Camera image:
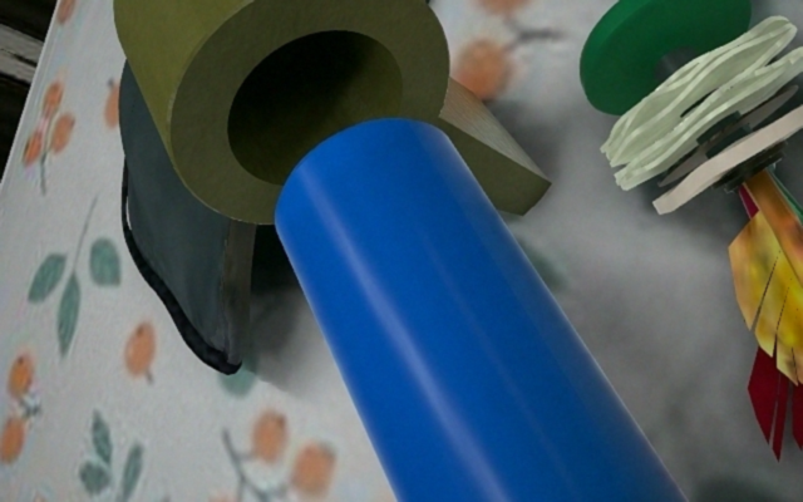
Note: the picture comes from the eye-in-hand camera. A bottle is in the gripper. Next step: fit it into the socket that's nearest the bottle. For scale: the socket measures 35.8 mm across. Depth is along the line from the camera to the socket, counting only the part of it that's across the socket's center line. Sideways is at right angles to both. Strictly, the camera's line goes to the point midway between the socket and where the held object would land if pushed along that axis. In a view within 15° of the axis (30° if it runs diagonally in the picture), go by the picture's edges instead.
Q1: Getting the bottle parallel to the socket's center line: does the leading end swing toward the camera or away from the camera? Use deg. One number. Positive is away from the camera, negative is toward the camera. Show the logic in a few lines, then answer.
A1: If it were straight, the bottle would be seen about 48° from end-on
It's seen about 53° from end-on
Its rear end leans 53 - 48 = 5° away from the camera, so its leading end points toward the camera
Answer: 5

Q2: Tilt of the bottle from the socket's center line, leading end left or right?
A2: right

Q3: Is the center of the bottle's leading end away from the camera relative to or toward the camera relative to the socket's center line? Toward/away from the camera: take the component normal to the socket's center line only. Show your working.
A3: Leading end at [362, 183], socket at [318, 113]
Gap along the axis ≈ 19.0 mm
Pushed straight in, it lands at [322, 122]
Its miss has a component of 9.2 px away from the camera
Scale that way ≈ 3.86 px/mm
Offset = 9.2 / 3.86 = 2.4 mm
Answer: away

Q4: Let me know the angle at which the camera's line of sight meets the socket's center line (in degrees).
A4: 43 degrees

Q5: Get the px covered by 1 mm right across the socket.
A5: 5.2

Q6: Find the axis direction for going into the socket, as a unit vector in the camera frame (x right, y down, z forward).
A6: [-0.44, -0.68, 0.59]

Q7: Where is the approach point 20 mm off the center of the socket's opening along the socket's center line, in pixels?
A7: [360, 178]

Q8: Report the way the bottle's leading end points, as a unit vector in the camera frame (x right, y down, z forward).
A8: [-0.41, -0.75, 0.52]

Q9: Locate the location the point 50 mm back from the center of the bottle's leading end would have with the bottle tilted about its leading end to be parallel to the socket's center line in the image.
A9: [503, 401]
